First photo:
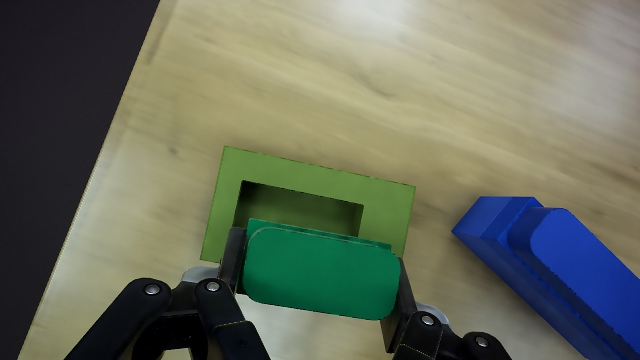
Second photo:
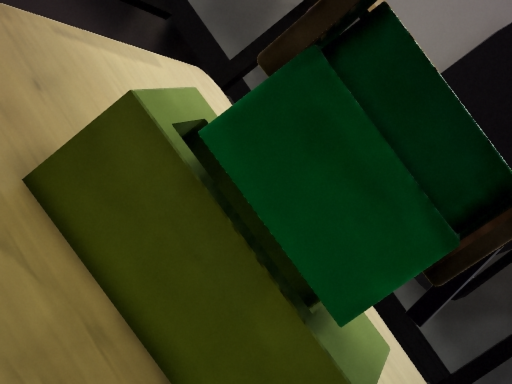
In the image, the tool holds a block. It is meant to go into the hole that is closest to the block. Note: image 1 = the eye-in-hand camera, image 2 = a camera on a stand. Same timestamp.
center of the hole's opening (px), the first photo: [297, 224]
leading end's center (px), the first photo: [305, 259]
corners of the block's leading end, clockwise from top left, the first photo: [249, 217], [369, 239], [359, 299], [237, 279]
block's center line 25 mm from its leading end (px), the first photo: [311, 264]
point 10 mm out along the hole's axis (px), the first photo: [299, 225]
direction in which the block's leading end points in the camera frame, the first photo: [-0.15, 0.07, 0.99]
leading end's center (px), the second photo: [278, 222]
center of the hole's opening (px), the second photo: [256, 211]
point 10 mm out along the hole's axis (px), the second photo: [283, 191]
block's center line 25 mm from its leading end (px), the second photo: [352, 168]
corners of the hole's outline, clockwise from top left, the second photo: [171, 123], [205, 118], [333, 291], [314, 316]
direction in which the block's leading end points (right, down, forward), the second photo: [-0.78, 0.58, 0.21]
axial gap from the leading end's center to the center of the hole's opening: 7.4 mm
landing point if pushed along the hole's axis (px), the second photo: [257, 238]
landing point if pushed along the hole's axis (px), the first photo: [303, 257]
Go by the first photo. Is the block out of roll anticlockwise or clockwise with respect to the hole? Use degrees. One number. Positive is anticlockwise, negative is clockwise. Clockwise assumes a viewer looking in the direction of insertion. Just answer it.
1
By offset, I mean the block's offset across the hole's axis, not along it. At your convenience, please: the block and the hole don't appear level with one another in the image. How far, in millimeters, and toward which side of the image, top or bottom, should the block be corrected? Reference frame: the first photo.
Toward the top, 17.1 mm
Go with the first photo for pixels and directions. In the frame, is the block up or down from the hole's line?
It's down from the line in the frame.
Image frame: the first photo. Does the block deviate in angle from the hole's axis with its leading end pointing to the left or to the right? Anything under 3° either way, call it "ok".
ok
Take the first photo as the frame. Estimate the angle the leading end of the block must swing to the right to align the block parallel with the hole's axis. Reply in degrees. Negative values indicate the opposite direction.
1
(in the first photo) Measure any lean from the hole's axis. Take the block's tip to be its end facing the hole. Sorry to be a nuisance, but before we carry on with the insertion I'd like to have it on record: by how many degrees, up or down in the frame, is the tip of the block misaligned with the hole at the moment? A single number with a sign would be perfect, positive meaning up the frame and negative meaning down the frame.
-2°
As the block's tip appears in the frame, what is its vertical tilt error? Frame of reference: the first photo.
Tip tilted down
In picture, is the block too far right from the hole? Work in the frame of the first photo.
Yes
